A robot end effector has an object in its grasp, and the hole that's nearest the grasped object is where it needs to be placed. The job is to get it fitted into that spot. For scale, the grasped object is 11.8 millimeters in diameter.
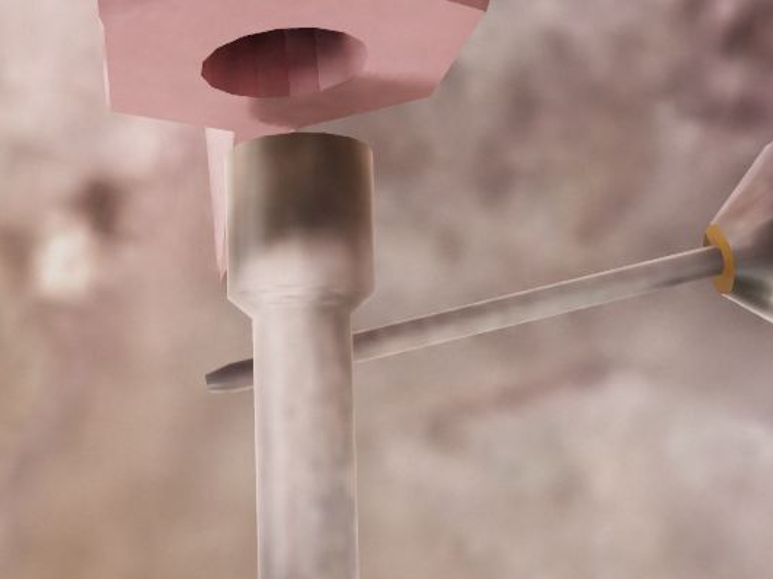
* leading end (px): x=298, y=156
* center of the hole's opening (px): x=284, y=65
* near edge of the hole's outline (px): x=281, y=28
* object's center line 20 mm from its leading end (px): x=304, y=403
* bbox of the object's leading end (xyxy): [224, 132, 372, 178]
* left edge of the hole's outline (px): x=200, y=74
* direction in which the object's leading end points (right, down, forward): [-0.02, -1.00, 0.04]
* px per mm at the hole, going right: 13.4
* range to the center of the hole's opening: 8.8 cm
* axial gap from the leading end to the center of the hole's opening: 4.7 mm
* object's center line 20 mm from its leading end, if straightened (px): x=320, y=401
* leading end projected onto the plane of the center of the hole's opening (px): x=293, y=100
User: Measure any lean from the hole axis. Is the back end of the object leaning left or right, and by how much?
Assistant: Left, 4°
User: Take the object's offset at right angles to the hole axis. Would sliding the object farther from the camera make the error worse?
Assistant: Yes
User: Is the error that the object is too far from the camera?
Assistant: Yes
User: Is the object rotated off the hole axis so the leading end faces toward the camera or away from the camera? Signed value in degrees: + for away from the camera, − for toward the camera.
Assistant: -1
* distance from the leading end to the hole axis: 7.2 mm
